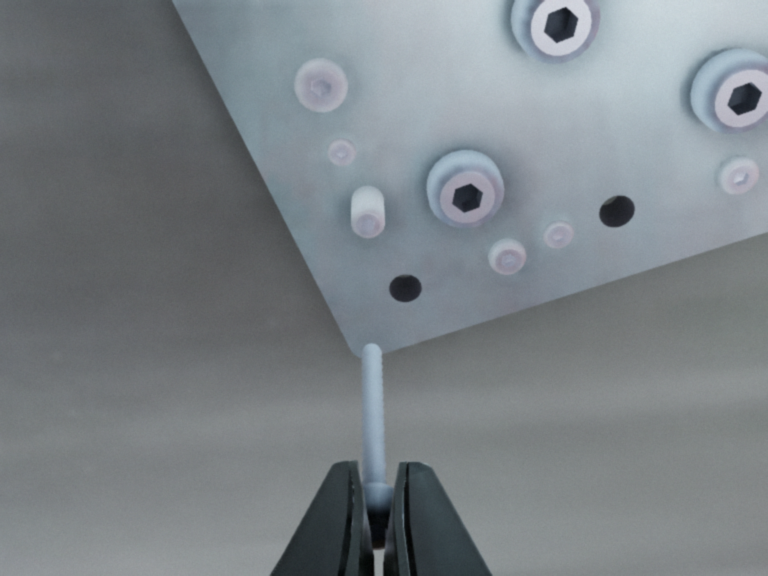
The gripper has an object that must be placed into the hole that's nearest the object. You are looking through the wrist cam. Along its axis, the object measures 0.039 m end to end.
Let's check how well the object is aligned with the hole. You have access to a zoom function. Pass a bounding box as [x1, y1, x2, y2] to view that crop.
[220, 210, 540, 530]
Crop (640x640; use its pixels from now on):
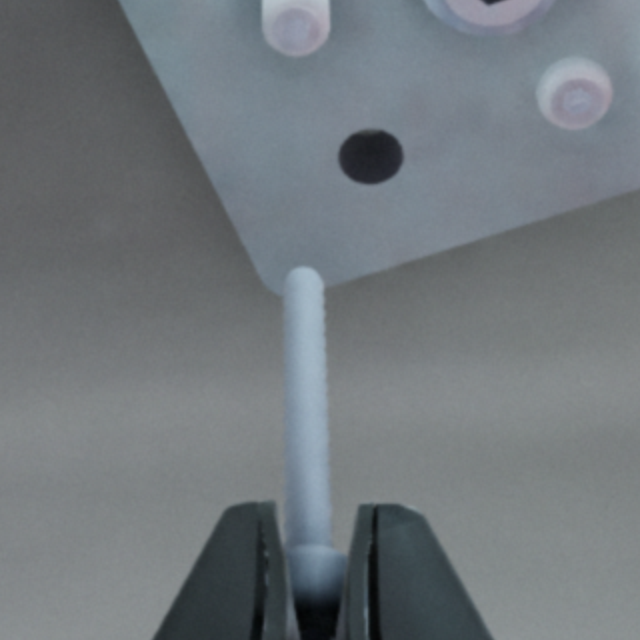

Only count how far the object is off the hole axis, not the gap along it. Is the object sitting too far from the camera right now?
Yes

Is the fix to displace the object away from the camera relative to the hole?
No

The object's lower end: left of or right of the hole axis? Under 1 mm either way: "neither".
Left

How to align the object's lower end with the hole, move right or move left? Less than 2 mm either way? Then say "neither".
Right

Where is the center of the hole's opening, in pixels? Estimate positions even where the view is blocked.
(370, 157)

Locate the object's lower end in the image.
(303, 280)

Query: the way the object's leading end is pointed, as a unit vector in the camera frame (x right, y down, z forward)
[-0.03, -0.51, 0.86]

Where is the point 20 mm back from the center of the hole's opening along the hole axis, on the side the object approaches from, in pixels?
(382, 286)

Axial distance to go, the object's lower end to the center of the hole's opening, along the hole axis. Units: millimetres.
14.3 mm

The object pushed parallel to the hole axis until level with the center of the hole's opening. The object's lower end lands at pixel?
(301, 190)
